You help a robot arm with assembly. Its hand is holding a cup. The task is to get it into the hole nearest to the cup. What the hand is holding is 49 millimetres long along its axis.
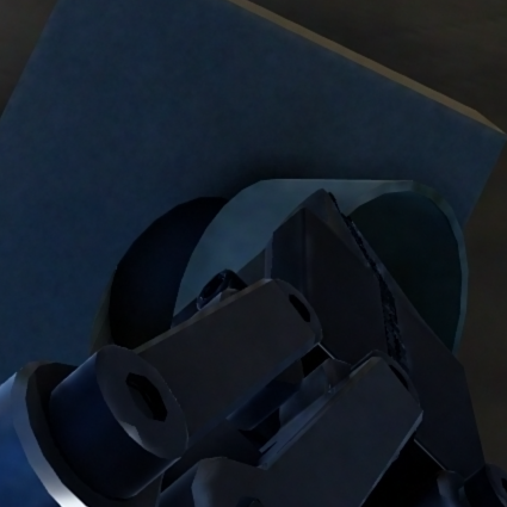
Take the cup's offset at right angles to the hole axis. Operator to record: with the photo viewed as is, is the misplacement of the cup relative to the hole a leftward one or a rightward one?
Rightward
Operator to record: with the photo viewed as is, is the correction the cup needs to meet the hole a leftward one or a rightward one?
Leftward
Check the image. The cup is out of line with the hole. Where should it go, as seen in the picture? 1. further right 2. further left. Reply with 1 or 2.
2
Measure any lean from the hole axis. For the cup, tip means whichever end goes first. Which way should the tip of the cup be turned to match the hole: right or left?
Right
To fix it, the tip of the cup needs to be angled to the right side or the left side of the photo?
It needs to be angled to the right side.
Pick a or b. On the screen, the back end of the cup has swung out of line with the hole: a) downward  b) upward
b
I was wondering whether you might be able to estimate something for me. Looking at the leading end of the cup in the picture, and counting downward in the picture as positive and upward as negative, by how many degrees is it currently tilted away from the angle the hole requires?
+4°
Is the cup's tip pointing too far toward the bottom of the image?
Yes
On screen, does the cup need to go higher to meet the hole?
No
